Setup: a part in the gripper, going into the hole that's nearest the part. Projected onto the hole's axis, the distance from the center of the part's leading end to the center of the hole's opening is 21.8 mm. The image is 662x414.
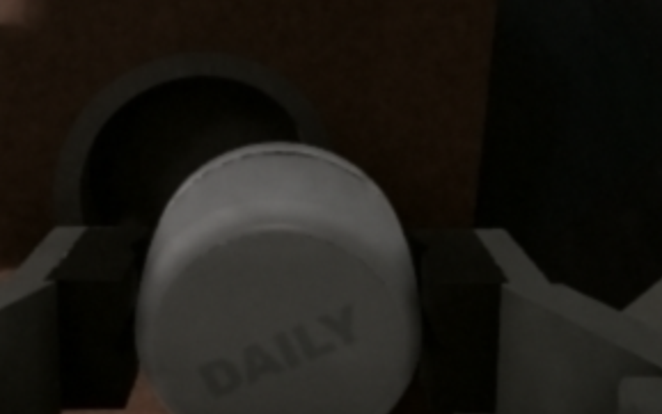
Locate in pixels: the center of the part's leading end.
x=279, y=257
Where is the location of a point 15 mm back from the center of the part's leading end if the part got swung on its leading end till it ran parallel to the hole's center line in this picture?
x=298, y=315
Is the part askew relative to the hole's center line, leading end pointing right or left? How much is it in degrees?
right, 11°
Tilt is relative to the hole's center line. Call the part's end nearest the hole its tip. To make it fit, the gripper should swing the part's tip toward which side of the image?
Left
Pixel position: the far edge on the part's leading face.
x=301, y=361
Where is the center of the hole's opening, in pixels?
x=201, y=189
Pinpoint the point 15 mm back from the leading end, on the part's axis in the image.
x=278, y=324
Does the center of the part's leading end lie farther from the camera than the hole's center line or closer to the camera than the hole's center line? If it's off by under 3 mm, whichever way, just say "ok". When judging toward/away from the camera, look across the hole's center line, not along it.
farther
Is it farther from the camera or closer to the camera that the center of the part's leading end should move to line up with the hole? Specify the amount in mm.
closer, 5.3 mm
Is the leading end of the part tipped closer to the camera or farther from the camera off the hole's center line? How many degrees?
closer, 3°
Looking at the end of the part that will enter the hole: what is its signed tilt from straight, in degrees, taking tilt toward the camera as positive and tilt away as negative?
3°
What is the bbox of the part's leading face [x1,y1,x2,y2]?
[155, 141, 402, 363]
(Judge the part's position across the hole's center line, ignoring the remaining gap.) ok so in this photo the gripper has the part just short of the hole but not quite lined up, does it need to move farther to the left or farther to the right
farther to the left
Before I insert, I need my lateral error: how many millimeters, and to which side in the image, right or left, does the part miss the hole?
10.9 mm, right
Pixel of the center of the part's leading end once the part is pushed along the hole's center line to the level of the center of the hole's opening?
x=260, y=199
